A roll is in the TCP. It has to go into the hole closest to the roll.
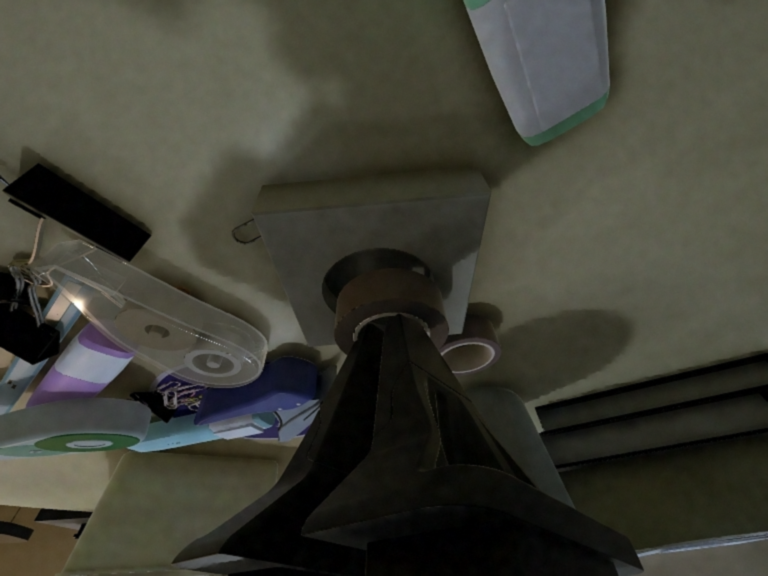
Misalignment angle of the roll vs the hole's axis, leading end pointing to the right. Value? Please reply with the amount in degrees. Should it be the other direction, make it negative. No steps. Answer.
1
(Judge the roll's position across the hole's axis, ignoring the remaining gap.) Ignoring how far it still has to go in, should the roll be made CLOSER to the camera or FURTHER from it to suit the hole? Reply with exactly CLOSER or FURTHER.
CLOSER
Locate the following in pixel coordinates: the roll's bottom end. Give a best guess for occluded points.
x=389, y=306
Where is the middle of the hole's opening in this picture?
x=378, y=291
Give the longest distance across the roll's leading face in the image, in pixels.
105
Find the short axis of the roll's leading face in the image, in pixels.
69
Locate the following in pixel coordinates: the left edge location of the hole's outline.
x=322, y=296
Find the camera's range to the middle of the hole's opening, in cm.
11.8 cm
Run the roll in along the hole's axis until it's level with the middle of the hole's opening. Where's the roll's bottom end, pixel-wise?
x=389, y=303
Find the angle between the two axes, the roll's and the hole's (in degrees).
1
